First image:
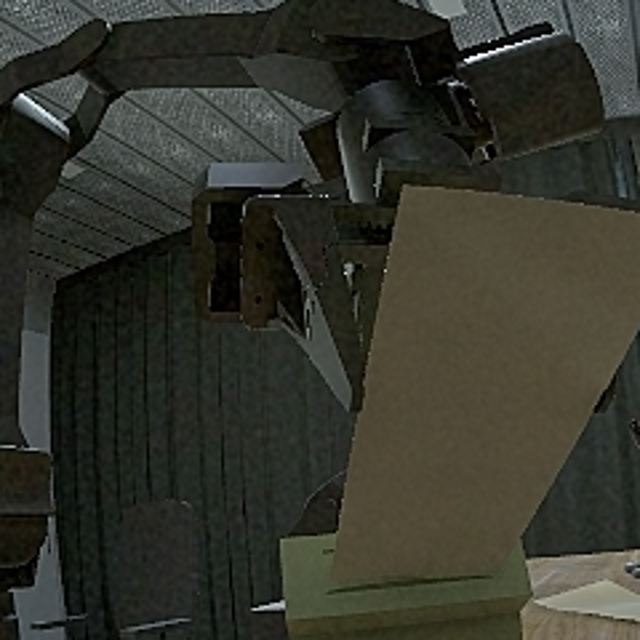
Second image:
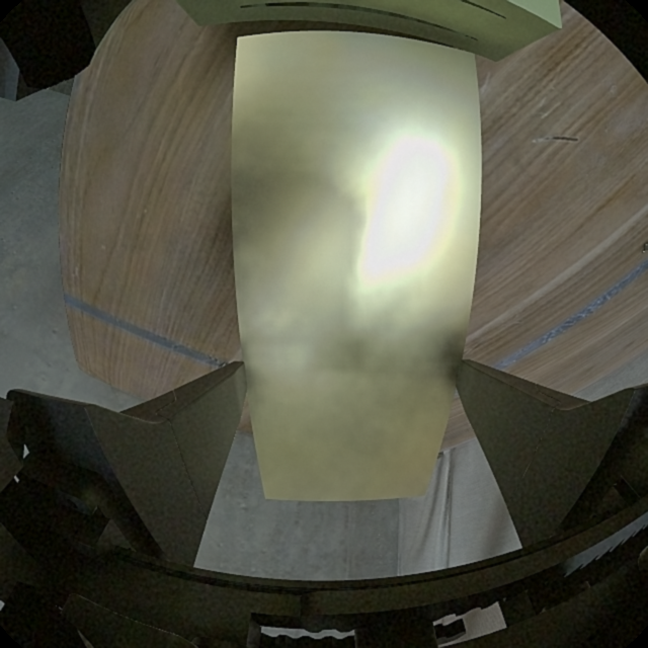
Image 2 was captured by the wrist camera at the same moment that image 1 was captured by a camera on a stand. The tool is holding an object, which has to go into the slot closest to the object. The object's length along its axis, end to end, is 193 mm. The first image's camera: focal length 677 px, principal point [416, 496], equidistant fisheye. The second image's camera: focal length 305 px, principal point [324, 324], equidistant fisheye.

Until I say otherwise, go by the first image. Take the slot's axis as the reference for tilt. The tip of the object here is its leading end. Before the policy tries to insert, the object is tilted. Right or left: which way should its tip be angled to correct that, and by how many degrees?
Right, 3 degrees

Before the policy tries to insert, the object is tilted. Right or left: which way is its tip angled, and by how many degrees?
Left, 3 degrees

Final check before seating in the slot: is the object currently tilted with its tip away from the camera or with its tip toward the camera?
It is tilted with its tip 7° toward the camera.

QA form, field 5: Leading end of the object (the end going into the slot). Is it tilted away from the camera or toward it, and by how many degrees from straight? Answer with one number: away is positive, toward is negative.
-7°

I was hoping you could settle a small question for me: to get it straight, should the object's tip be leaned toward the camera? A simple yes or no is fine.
No
